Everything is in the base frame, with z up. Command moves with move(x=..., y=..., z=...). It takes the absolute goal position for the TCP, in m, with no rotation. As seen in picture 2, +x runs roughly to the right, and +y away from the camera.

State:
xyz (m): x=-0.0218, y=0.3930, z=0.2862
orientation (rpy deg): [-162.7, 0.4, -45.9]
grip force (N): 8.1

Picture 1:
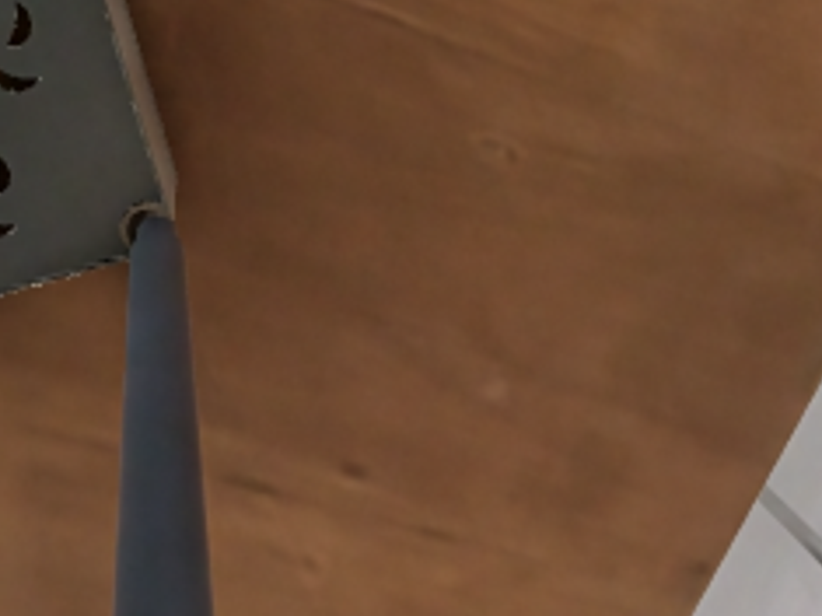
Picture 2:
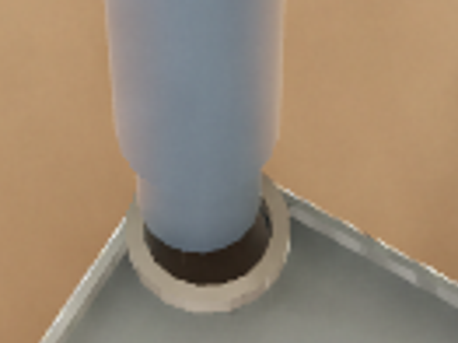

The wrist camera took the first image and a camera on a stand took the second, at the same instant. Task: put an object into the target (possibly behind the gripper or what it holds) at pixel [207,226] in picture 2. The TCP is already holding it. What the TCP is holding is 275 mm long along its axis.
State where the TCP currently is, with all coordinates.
x=-0.0218, y=0.3930, z=0.2862
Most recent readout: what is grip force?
8.1 N
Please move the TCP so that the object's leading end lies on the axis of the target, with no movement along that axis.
move(x=-0.0210, y=0.3898, z=0.2862)
